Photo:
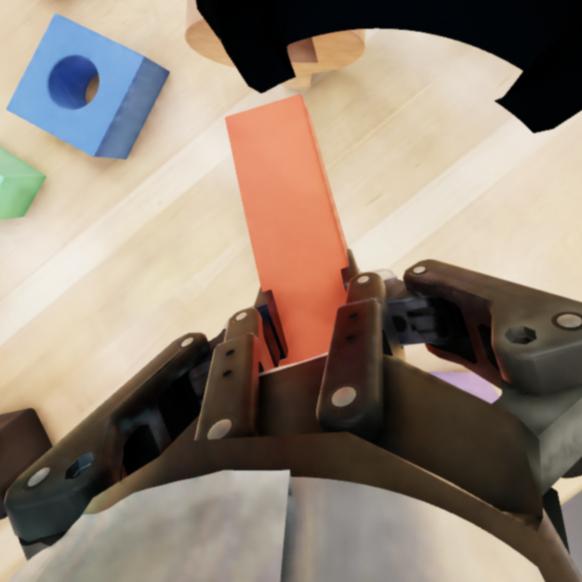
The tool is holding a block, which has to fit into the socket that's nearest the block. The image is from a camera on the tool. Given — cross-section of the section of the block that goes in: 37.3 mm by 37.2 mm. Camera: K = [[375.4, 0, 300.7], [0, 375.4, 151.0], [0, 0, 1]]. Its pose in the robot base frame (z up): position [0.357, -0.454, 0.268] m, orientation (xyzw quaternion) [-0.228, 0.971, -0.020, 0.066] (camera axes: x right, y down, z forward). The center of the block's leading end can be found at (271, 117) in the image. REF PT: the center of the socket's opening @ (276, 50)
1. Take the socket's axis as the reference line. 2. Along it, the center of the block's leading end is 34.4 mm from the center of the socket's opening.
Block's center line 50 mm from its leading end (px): (296, 215)
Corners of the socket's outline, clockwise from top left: (225, 36), (311, 35), (318, 62), (248, 62)
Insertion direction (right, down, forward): [0.04, -1.00, 0.06]
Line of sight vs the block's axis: 69 deg
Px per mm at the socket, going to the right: 2.0
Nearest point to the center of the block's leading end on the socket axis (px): (273, 117)
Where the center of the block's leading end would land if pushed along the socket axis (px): (274, 50)

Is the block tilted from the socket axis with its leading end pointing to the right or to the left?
Left

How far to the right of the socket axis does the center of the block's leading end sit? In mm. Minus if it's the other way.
-0.7

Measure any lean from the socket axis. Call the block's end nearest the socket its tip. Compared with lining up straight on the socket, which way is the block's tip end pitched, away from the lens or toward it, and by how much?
Away from the lens, 14°

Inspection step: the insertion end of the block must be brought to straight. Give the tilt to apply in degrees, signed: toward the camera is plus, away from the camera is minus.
14°

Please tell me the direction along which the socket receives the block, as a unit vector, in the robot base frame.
[0.41, -0.91, 0.00]

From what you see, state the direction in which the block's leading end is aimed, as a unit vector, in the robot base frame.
[0.67, -0.72, -0.17]

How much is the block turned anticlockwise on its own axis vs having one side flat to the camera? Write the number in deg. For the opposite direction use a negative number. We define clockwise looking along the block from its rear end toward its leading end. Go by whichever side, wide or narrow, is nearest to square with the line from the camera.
8

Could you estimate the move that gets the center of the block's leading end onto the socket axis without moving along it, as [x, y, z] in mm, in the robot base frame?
[-0.6, -0.3, -0.5]

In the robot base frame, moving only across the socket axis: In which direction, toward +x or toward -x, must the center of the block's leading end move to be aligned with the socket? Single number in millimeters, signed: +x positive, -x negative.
-0.6
